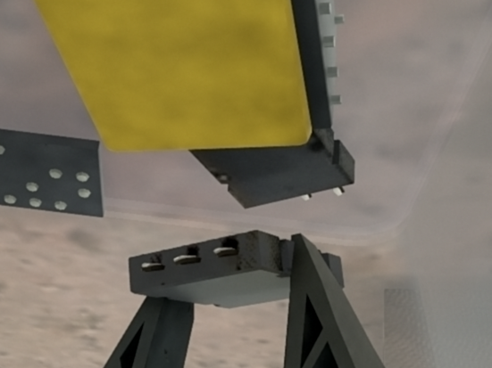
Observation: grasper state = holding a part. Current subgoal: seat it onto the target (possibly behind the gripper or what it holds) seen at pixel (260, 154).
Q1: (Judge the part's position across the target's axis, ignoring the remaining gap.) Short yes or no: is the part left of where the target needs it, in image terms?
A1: Yes
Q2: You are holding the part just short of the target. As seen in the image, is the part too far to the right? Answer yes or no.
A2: No
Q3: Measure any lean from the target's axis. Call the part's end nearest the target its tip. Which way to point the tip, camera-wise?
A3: Away from the camera.
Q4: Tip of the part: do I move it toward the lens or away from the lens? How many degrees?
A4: Away from the lens, 18°
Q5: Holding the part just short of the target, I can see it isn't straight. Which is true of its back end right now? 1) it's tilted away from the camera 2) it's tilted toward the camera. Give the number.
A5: 1
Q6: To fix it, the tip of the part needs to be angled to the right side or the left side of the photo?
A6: It needs to be angled to the right side.
